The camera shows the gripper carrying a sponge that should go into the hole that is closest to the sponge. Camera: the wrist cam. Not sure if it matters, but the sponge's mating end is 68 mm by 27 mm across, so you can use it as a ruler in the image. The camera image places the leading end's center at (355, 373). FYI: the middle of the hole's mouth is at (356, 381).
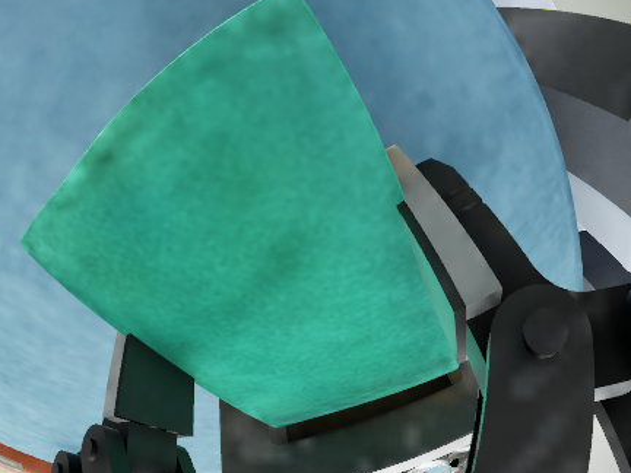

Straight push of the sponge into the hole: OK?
Not yet. Tilt the sponge's back end 9° right and 3° closer to the camera, pivoting on its leading end. Turn it 6° counterclockwise, as seen from its back end. Then slide it straight in.
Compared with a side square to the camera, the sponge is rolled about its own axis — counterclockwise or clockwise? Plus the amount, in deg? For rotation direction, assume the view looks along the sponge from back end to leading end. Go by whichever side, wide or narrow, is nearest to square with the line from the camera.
Clockwise, 27°
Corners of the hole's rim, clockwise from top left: (262, 376), (428, 314), (464, 379), (270, 447)
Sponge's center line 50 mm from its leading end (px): (278, 289)
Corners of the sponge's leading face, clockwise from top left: (273, 370), (433, 307), (460, 369), (274, 430)
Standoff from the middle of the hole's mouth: 6 mm
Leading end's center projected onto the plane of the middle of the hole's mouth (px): (358, 380)
